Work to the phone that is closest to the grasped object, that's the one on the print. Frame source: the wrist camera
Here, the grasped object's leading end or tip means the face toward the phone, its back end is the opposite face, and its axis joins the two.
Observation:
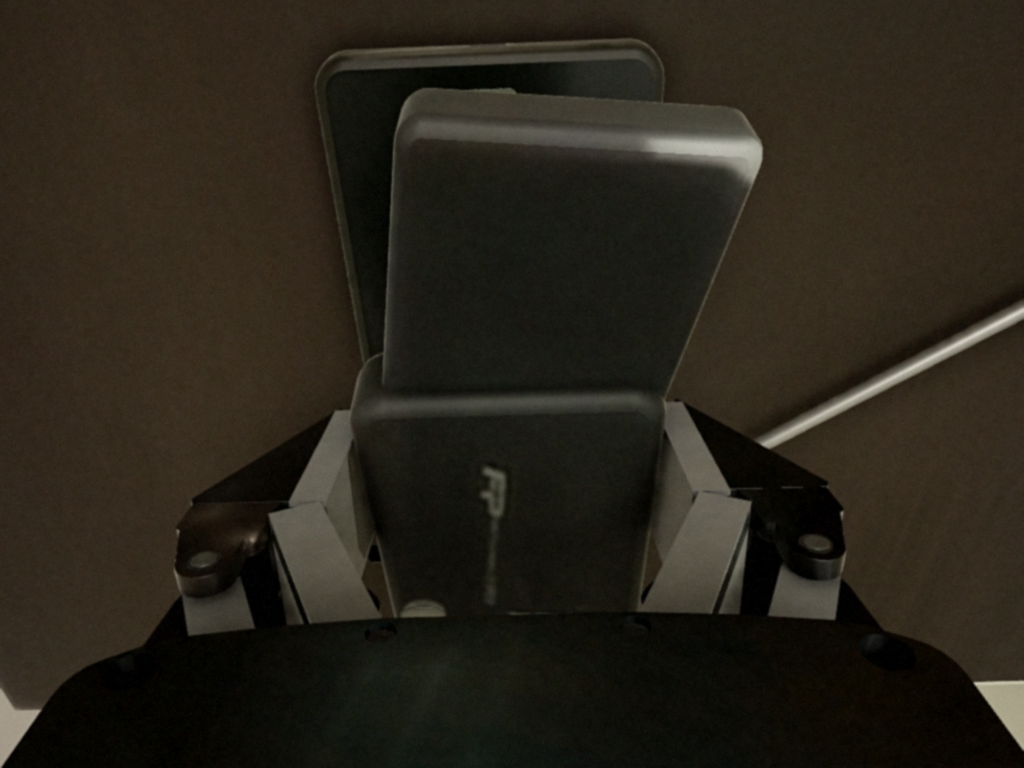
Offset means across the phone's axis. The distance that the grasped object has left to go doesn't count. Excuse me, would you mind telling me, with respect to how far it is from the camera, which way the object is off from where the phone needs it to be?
Too near the camera
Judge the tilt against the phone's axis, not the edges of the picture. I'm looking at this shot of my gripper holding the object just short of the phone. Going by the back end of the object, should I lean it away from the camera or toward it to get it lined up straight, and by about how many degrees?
Toward the camera, 5°
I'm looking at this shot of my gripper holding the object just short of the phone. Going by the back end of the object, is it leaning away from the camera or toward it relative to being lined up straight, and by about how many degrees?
Away from the camera, 5°
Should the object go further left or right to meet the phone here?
left
